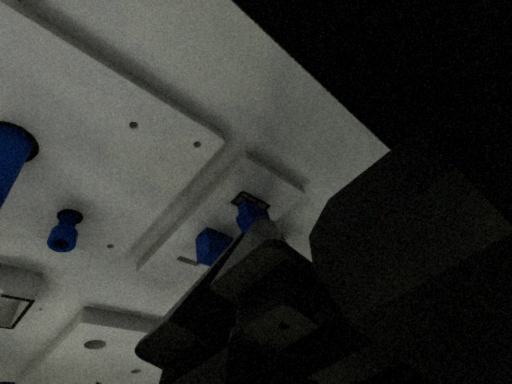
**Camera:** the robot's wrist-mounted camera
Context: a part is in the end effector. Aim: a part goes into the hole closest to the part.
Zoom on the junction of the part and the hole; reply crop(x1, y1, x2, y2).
crop(200, 160, 300, 260)
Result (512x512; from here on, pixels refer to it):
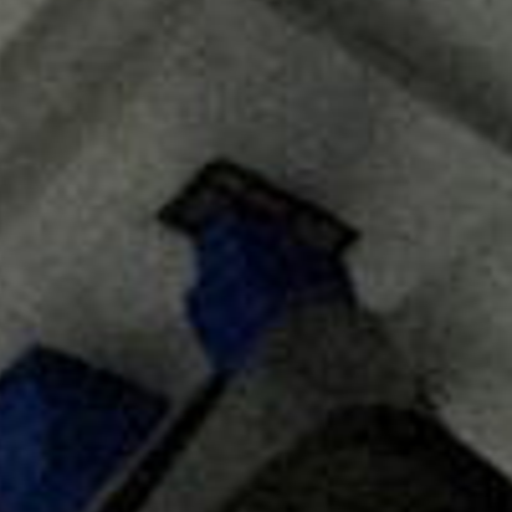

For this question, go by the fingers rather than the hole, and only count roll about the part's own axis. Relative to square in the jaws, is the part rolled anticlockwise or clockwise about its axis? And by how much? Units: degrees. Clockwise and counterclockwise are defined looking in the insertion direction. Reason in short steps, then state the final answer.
Across its leading end, its midline runs from [250, 264] to [289, 230]
Square in the fingers, that would run from [250, 264] to [289, 230]
So it's rolled about 0°
=> 0 degrees

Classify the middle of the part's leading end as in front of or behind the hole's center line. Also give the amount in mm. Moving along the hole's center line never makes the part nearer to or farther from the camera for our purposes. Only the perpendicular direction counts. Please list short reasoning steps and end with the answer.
Leading end at [270, 247], hole at [261, 226]
Gap along the axis ≈ 6.1 mm
Pushed straight in, it lands at [260, 210]
Its miss has a component of 15.1 px toward the viewer
Scale that way ≈ 5.91 px/mm
Offset = 15.1 / 5.91 = 2.6 mm
=> In front, 2.6 mm

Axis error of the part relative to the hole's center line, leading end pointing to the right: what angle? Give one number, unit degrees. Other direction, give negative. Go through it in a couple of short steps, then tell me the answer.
Leading end at [270, 247]
10 mm back along its center line: [285, 313]
If it were straight, that would be at [287, 312]
The difference has a component of 1.4 px to the left
At about 9.09 px/mm, that's 1.4 / 9.09 = 0.2 mm
Its tail end leans asin(0.2 / 10) = 1° that way, so its leading end points to the right
=> +1

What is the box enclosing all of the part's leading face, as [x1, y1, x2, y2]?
[190, 198, 346, 293]

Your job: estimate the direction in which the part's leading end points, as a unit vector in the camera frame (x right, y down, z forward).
[-0.18, -0.68, 0.71]

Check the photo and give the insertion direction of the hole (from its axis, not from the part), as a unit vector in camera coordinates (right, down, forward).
[-0.19, -0.67, 0.71]

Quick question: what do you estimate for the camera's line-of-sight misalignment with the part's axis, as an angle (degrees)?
48 degrees
